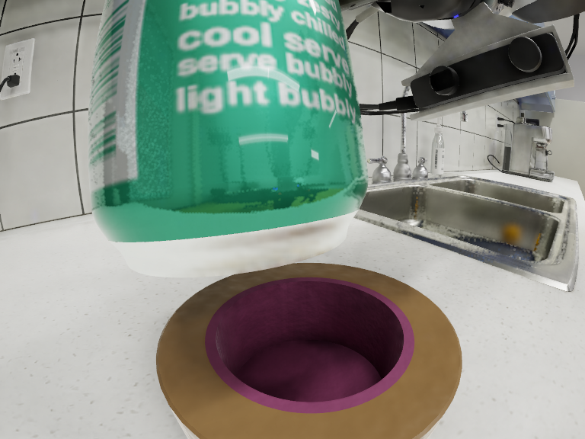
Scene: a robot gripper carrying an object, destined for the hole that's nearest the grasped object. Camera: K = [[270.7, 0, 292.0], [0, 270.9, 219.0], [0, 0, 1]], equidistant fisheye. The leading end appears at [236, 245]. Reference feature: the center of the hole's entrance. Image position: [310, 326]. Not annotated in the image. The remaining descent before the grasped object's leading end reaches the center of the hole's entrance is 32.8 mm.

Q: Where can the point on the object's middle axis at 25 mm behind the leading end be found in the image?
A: [224, 131]
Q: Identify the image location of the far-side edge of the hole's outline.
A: [301, 281]
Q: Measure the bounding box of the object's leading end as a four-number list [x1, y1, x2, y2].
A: [126, 228, 347, 279]
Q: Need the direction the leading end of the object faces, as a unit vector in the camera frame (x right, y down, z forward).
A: [0.10, 0.99, 0.10]
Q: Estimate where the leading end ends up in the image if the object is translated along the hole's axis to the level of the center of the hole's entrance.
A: [249, 356]
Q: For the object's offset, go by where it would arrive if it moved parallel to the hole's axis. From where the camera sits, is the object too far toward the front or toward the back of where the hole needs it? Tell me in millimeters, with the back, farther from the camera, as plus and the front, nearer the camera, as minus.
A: -12.4 mm
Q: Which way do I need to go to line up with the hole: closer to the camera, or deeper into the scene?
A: Deeper into the scene.
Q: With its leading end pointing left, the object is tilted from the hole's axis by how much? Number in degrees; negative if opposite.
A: -4.4
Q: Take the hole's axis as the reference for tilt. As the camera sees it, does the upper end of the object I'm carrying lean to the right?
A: No
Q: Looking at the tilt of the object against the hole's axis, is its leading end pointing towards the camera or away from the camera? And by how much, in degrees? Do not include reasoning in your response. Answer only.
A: 11.1° towards
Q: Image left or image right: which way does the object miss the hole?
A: Image left
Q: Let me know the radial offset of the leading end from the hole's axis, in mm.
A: 21.9
